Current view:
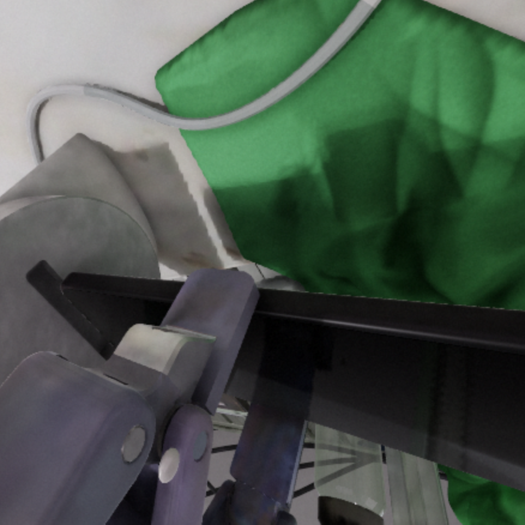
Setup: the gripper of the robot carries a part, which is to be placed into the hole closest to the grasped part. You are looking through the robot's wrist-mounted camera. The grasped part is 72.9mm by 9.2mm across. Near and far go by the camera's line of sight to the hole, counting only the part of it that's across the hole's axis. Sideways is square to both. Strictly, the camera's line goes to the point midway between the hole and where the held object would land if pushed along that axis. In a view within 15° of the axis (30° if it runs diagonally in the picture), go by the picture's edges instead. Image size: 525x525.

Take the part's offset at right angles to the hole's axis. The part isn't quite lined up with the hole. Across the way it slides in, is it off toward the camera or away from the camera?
away

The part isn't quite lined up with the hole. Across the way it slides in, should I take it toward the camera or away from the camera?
toward
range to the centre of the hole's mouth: 17.7 cm

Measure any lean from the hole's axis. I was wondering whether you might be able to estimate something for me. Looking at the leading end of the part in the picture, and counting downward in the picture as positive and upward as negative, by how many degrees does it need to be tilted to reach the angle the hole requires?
-8°
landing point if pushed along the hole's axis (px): (91,317)
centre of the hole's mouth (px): (78,315)
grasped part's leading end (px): (98,320)

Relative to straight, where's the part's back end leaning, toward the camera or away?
It's leaning away from the camera.

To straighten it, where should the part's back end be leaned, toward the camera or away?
It should be leaned toward the camera.
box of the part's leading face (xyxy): [57, 275, 130, 358]
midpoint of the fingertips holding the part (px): (266,328)
